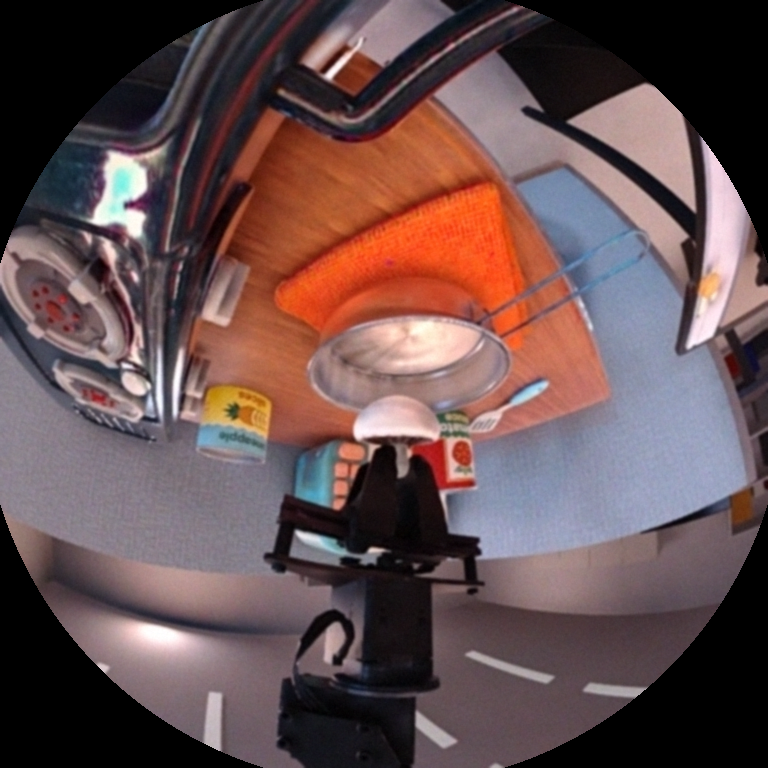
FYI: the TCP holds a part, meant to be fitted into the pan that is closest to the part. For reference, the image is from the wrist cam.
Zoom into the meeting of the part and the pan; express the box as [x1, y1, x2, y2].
[270, 220, 580, 530]
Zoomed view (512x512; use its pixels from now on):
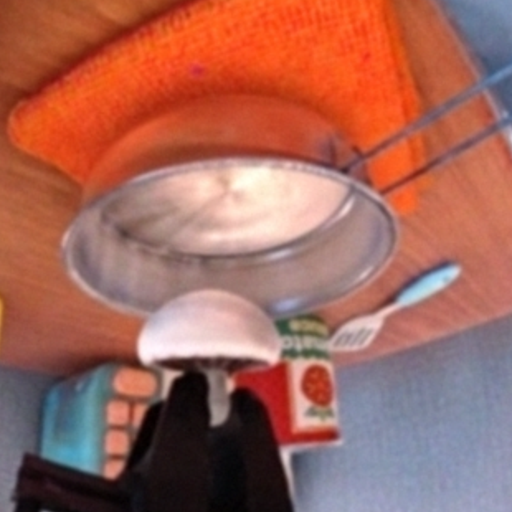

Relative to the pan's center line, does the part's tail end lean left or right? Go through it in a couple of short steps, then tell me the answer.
Leading end at x=210, y=292
30 mm back along its center line: x=209, y=384
If it were straight, that would be at x=214, y=382
The difference has a component of 5.1 px left
At about 3.24 px/mm, that's 5.1 / 3.24 = 1.6 mm
Its tail end leans asin(1.6 / 30) = 3° that way, so its leading end points right
Final answer: Left

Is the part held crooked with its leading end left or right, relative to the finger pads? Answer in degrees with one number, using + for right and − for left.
-15

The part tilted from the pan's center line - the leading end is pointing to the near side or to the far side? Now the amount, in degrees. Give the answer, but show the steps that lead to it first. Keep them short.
If it were straight, the part would be seen about 66° from end-on
It's seen about 73° from end-on
Its tail end leans 73 - 66 = 7° to the far side, so its leading end points to the near side
Final answer: 7° to the near side

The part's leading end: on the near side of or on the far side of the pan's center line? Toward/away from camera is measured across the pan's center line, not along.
Far side

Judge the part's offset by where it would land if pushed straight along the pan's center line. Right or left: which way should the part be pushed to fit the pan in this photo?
It should be pushed to the right.

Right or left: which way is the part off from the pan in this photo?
It's off to the left.
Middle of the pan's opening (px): x=229, y=268
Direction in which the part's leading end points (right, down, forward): [0.02, -0.94, 0.33]

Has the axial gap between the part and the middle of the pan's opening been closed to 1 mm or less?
Yes
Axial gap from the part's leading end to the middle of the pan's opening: 0.1 mm
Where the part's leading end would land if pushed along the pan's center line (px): x=209, y=292
